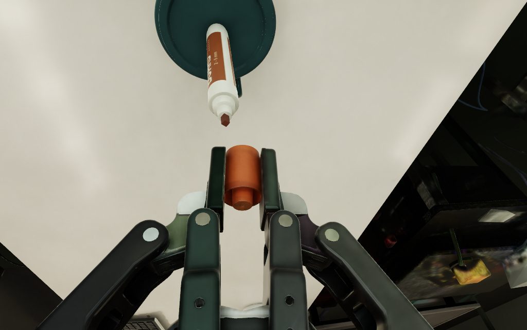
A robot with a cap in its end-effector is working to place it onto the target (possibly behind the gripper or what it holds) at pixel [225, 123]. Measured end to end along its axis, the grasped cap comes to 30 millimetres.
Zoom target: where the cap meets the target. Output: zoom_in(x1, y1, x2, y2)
zoom_in(180, 110, 280, 210)
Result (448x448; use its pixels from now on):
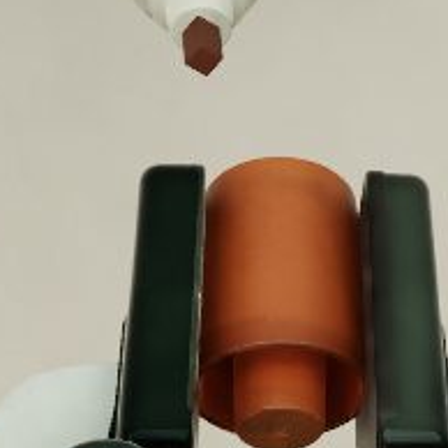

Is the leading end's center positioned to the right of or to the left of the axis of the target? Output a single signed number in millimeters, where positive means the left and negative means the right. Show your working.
Leading end at x=279, y=206, target at x=203, y=62
Gap along the axis ≈ 16.5 mm
Pushed straight on, it lands at x=266, y=113
Its miss has a component of 56.4 px to the right
Scale that way ≈ 8.15 px/mm
Offset = 56.4 / 8.15 = 6.9 mm
So: -6.9

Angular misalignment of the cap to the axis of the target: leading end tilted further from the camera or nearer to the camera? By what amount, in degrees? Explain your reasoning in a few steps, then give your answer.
If it were straight, the cap would be seen about 46° from end-on
It's seen about 50° from end-on
Its tail end leans 50 - 46 = 4° further from the camera, so its leading end points nearer to the camera
So: Nearer, 4 degrees

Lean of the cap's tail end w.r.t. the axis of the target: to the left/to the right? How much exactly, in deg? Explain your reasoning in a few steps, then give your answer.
Leading end at x=279, y=206
30 mm back along its center line: x=279, y=429
If it were straight, that would be at x=308, y=416
The difference has a component of 29.7 px to the left
At about 9.76 px/mm, that's 29.7 / 9.76 = 3.0 mm
Its tail end leans asin(3.0 / 30) = 6° that way, so its leading end points to the right
So: Left, 6 degrees

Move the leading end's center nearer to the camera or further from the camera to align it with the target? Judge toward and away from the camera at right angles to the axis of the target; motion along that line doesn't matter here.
Nearer

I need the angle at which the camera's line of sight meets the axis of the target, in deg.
39 degrees
